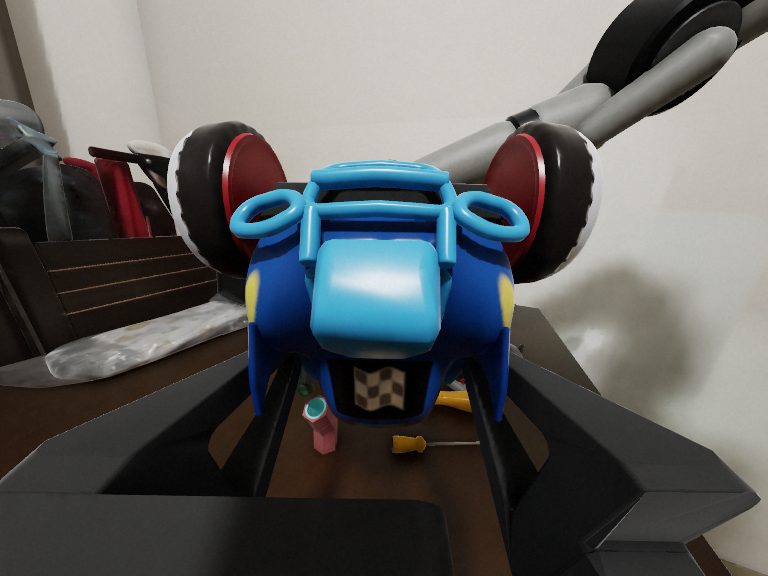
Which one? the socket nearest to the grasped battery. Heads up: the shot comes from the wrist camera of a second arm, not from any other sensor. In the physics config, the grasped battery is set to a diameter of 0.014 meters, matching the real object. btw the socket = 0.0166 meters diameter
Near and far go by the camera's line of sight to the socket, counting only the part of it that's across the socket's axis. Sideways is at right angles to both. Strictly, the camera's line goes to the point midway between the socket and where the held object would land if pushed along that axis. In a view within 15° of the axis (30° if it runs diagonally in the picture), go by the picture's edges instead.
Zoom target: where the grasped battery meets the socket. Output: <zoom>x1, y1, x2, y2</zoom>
<zoom>270, 340, 370, 440</zoom>
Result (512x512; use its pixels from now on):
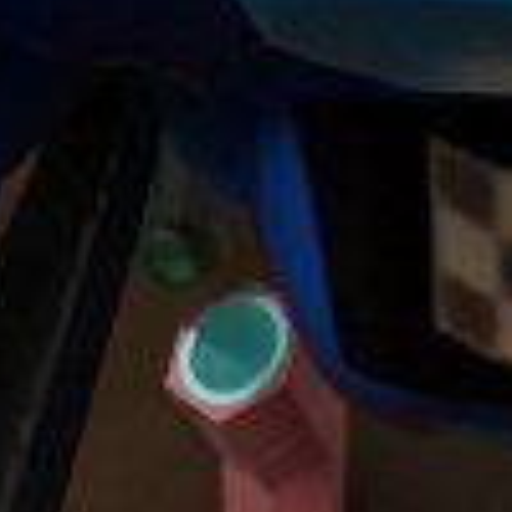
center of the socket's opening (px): (233, 347)
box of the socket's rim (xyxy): [190, 303, 277, 393]
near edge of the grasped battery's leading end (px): (205, 283)
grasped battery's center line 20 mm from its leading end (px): (151, 200)
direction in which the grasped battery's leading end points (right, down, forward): [0.08, 0.75, 0.66]
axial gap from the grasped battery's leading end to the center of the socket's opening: 24.3 mm
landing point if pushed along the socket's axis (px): (224, 314)
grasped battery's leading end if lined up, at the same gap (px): (194, 289)
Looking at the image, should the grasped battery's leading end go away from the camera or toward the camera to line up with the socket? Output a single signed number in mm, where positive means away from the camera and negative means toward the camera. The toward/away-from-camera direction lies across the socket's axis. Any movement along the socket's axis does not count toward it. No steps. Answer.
-6.7
